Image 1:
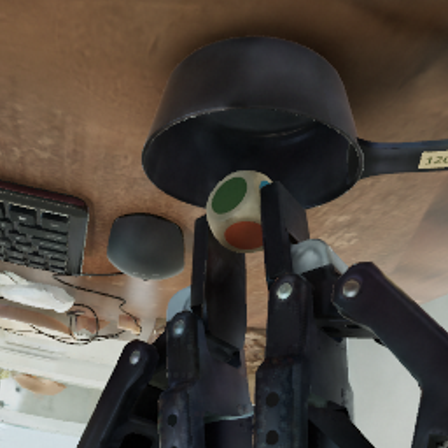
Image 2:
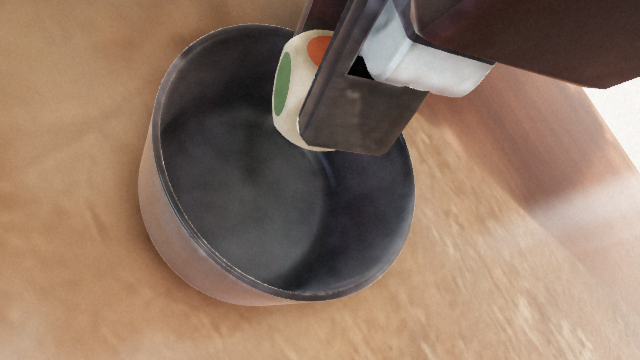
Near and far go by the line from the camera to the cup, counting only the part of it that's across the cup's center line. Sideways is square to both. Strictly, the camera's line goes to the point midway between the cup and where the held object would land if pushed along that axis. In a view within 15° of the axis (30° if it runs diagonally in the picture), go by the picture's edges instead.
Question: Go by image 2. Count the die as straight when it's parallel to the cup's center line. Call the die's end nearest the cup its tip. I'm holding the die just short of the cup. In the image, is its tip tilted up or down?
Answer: Down
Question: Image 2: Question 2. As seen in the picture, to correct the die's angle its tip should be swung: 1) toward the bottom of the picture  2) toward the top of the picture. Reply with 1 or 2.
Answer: 2
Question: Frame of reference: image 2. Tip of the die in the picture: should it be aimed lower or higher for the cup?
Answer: higher
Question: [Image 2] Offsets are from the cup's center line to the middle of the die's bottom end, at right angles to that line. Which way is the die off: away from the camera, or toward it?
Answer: toward
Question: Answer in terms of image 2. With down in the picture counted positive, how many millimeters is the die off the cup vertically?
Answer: -4 mm
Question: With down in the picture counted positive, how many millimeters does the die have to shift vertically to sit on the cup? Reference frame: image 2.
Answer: 4 mm
